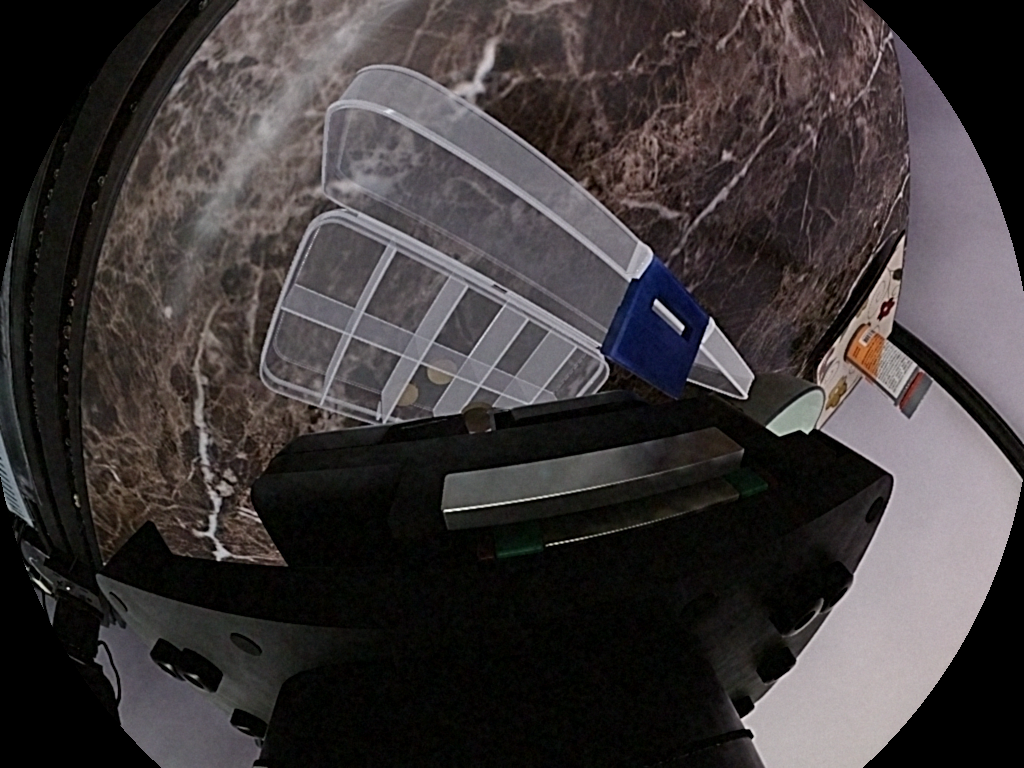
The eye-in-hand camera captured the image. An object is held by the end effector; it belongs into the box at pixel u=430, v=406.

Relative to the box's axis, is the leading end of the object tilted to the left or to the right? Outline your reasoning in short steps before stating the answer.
Leading end at [477, 411]
10 mm back along its center line: [479, 432]
If it were straight, that would be at [484, 431]
The difference has a component of 5.3 px to the left
At about 3.09 px/mm, that's 5.3 / 3.09 = 1.7 mm
Its rear end leans asin(1.7 / 10) = 10° that way, so its leading end points to the right
Final answer: right
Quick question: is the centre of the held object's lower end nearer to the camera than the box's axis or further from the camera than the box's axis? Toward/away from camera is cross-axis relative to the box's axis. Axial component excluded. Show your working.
Leading end at [477, 411], box at [430, 406]
Gap along the axis ≈ 12.2 mm
Pushed straight in, it lands at [469, 390]
Its miss has a component of 4.9 px nearer to the camera
Scale that way ≈ 2.07 px/mm
Offset = 4.9 / 2.07 = 2.4 mm
Final answer: nearer
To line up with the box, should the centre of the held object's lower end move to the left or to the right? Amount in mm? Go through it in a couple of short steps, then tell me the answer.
Leading end at [477, 411], box at [430, 406]
Gap along the axis ≈ 12.2 mm
Pushed straight in, it lands at [469, 390]
Its miss has a component of 42.4 px to the right
Scale that way ≈ 2.7 px/mm
Offset = 42.4 / 2.7 = 15.7 mm
Final answer: left, 15.7 mm
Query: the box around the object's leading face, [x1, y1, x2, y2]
[460, 398, 494, 423]
